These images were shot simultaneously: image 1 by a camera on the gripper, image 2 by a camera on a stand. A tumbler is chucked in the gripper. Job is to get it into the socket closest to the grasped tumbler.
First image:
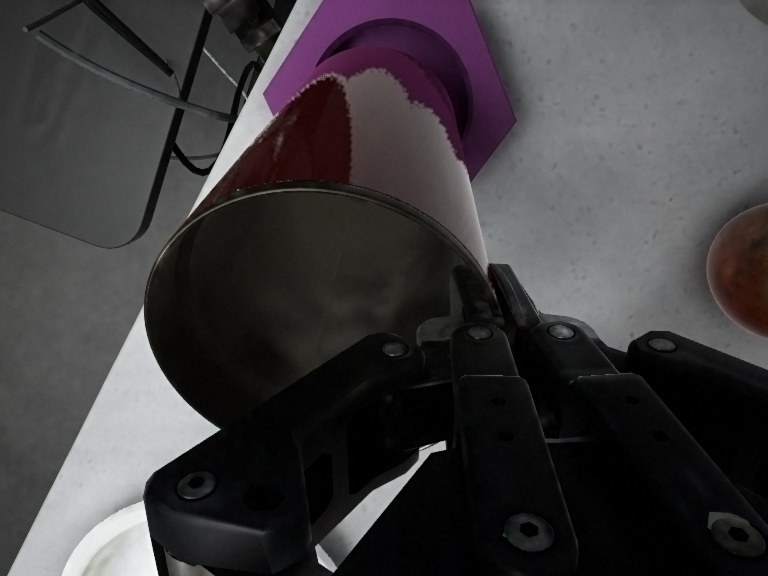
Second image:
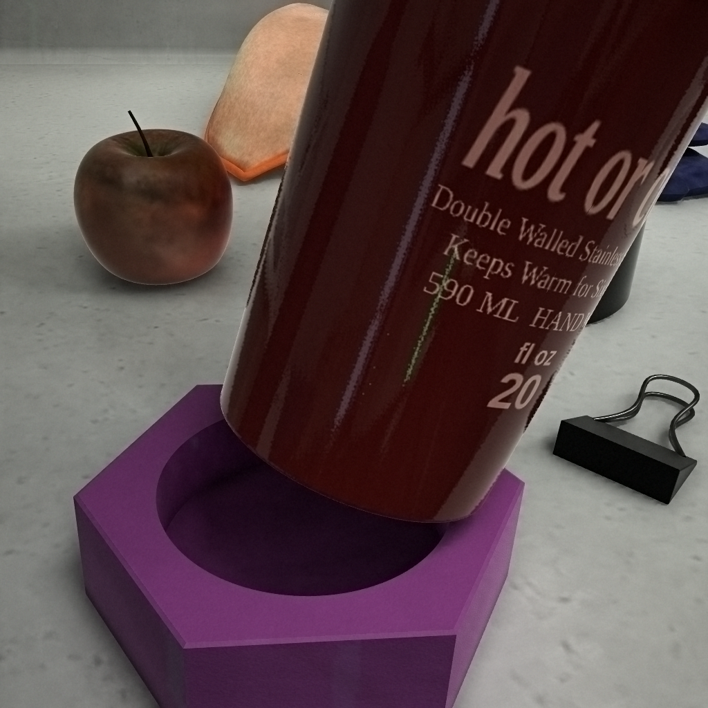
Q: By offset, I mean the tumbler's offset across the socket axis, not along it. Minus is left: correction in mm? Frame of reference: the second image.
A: -11.3 mm
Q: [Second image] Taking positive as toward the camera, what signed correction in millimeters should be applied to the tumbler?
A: +1.4 mm
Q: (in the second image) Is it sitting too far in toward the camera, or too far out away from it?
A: Too far out away from it
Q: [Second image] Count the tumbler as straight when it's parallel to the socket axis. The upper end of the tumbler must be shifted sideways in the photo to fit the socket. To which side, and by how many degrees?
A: Left, 18°
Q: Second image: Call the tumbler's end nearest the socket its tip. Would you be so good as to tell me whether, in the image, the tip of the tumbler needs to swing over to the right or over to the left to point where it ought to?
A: It needs to swing 18° over to the right.
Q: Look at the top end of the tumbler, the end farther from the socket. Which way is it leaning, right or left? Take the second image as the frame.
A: Right
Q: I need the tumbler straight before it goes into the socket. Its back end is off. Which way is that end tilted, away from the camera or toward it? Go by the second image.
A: Away from the camera.
